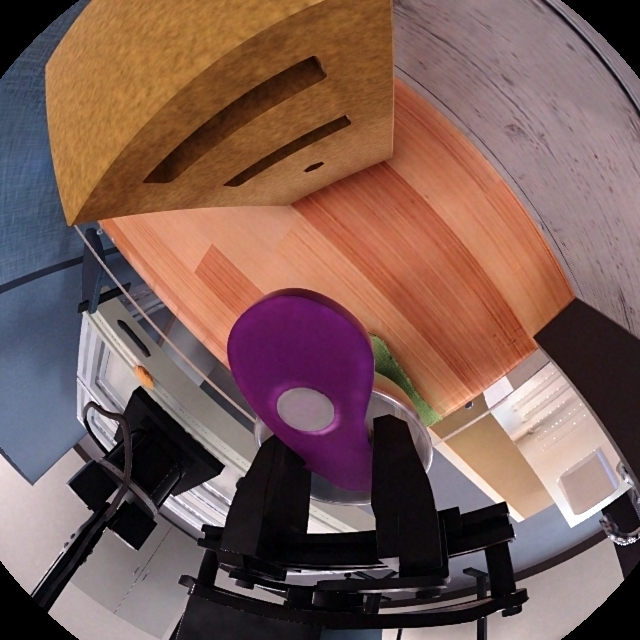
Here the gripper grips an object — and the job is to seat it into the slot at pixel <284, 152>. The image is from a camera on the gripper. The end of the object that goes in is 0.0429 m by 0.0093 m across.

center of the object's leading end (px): (265, 296)
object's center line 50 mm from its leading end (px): (335, 429)
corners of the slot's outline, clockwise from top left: (221, 185), (347, 113), (352, 124), (237, 187)
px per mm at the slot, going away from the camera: 1.1
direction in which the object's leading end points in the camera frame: [-0.40, -0.87, -0.30]
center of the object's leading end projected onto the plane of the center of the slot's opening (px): (208, 175)

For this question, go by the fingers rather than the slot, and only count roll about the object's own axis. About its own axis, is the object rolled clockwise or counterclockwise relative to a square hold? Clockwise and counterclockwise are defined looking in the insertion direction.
clockwise

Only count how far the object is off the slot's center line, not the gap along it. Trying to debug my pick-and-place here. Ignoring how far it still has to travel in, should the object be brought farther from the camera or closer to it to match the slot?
Farther

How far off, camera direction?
9.8 mm too close to the camera.

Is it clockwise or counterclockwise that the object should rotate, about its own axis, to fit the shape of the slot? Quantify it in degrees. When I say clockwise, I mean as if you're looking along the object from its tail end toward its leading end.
counterclockwise, 6°

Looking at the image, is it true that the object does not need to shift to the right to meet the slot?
No

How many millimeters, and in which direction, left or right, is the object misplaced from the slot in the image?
22.6 mm, left

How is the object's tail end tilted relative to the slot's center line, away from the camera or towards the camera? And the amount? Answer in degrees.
away, 3°

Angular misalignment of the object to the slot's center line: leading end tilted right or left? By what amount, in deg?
right, 1°

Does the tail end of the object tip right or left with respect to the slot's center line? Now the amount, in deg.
left, 1°
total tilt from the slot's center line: 3°
